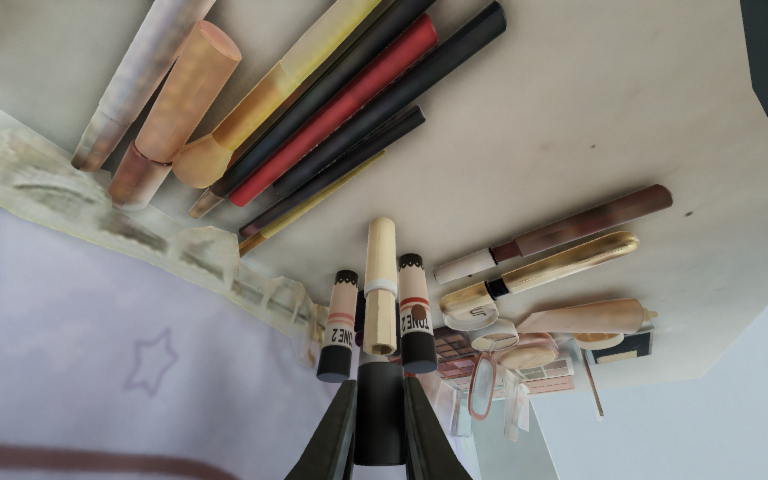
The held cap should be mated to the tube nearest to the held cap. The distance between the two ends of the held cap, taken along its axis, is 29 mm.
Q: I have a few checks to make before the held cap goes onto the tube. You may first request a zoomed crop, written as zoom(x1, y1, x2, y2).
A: zoom(280, 300, 460, 480)
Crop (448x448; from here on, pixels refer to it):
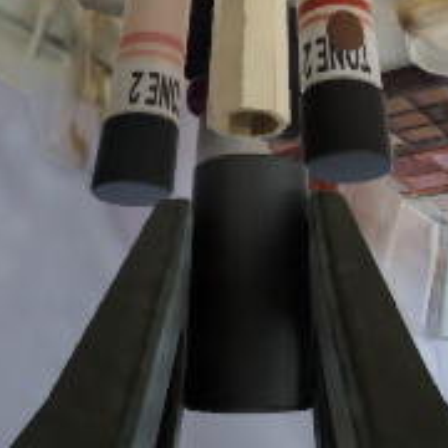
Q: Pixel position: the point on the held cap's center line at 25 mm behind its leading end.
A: (249, 367)
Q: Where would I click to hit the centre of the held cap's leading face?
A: (250, 165)
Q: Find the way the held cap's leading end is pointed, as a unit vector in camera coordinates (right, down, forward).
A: [0.00, -0.78, 0.62]
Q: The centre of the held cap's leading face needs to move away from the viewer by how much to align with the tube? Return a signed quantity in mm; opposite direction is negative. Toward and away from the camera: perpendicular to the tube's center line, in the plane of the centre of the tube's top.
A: -0.1
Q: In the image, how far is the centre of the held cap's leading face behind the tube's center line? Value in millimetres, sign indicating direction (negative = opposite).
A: 0.1
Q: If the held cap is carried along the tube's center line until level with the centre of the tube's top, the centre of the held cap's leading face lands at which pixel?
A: (251, 124)
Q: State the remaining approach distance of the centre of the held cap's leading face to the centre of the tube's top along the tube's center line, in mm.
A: 6.4 mm
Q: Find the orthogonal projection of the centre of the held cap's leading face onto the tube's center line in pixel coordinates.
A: (247, 165)
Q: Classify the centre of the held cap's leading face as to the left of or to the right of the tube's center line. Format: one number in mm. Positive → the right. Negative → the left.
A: 0.5
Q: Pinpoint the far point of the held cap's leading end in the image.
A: (250, 176)
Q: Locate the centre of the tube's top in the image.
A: (248, 124)
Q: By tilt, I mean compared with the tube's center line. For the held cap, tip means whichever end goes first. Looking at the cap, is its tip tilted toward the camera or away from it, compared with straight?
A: toward
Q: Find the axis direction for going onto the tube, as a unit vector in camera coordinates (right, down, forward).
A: [0.01, -0.70, 0.71]
